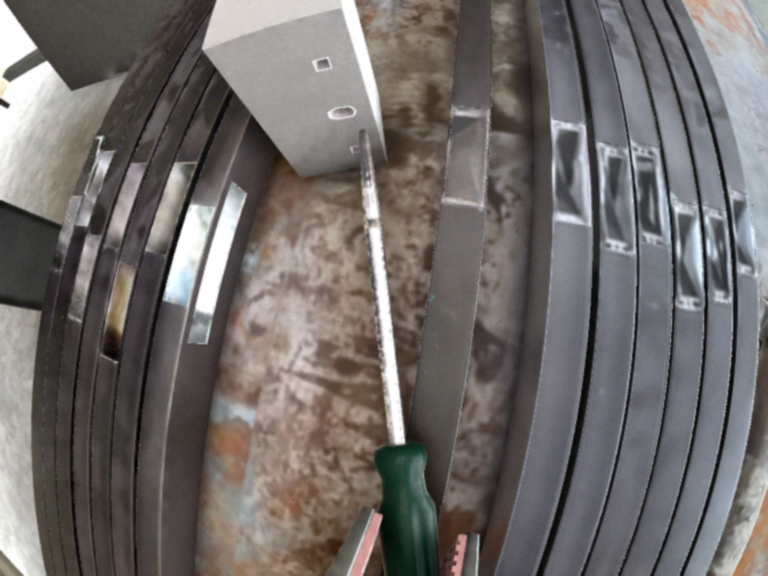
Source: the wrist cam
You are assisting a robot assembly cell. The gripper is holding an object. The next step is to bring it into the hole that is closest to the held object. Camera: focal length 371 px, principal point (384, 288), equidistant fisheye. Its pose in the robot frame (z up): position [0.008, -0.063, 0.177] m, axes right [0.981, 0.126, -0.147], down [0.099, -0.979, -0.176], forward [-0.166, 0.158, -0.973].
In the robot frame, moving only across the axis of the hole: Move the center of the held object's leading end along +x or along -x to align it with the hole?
-x
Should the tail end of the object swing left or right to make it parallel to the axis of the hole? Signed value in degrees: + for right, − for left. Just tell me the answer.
-1
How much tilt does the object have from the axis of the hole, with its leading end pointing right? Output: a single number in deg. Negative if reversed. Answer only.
-1
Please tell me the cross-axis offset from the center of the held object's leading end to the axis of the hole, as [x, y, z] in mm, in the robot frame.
[-7.6, -1.8, 3.6]
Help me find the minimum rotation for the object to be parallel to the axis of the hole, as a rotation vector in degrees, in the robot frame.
[2, 0, -1]
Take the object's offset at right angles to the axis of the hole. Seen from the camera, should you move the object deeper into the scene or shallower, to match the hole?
Shallower
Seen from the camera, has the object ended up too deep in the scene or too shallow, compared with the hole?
Too deep
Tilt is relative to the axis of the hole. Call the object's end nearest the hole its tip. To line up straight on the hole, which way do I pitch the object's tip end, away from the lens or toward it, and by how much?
Toward the lens, 2°
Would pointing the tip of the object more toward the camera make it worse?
No
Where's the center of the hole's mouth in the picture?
(342, 113)
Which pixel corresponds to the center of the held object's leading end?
(362, 129)
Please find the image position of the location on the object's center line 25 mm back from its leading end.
(368, 178)
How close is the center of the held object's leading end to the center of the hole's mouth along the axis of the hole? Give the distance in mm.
8.5 mm
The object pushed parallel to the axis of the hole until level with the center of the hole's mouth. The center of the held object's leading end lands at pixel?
(361, 114)
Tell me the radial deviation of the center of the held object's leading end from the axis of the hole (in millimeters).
8.6
